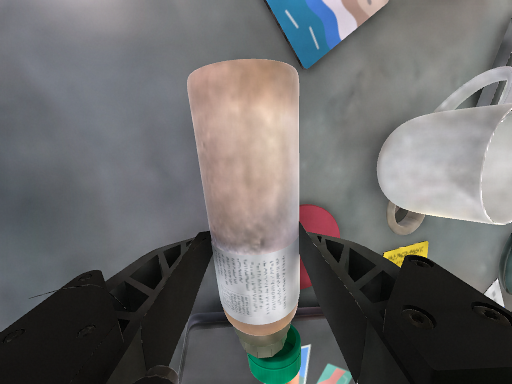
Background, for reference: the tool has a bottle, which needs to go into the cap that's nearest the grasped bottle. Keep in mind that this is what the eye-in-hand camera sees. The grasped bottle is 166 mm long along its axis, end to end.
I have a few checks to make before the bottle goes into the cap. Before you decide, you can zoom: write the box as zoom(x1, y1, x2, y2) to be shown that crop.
zoom(180, 144, 420, 384)
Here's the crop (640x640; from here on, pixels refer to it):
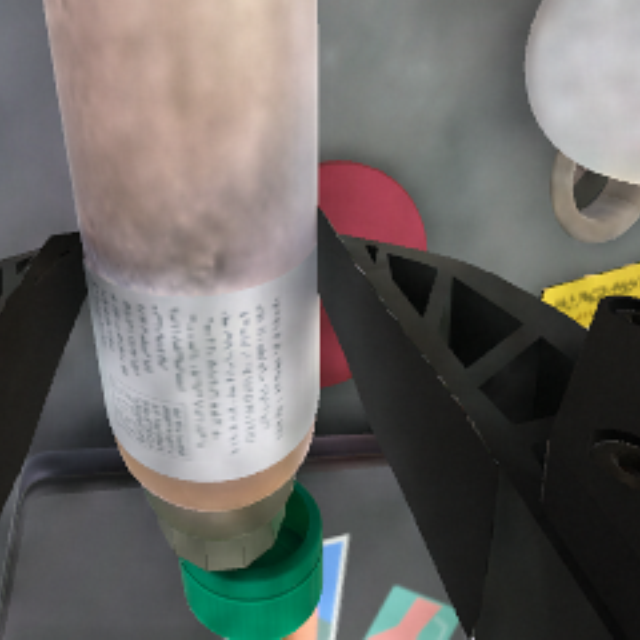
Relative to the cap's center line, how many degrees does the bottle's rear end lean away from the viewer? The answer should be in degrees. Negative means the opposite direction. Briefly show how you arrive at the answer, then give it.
If it were straight, the bottle would be seen about 52° from end-on
It's seen about 37° from end-on
Its rear end leans 52 - 37 = 15° toward the viewer, so its leading end points away from the viewer
Final answer: -15
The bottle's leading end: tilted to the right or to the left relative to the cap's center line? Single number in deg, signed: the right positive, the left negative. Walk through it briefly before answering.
Leading end at [220, 501]
50 mm back along its center line: [208, 350]
If it were straight, that would be at [206, 323]
The difference has a component of 1.5 px to the right
At about 3.86 px/mm, that's 1.5 / 3.86 = 0.4 mm
Its rear end leans asin(0.4 / 50) = 0° that way
Final answer: 0
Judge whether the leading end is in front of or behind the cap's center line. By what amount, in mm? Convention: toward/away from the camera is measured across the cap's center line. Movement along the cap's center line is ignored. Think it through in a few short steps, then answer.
Leading end at [220, 501], cap at [247, 515]
Gap along the axis ≈ 6.6 mm
Pushed straight in, it lands at [222, 524]
Its miss has a component of 7.1 px toward the viewer
Scale that way ≈ 2.87 px/mm
Offset = 7.1 / 2.87 = 2.5 mm
Final answer: 2.5 mm in front
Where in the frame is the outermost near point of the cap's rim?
[253, 569]
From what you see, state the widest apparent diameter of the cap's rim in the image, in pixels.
122
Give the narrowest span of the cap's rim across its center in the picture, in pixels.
97
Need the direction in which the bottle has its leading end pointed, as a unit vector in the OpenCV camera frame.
[0.07, 0.95, 0.29]
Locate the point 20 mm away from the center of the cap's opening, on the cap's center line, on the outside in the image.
[242, 446]
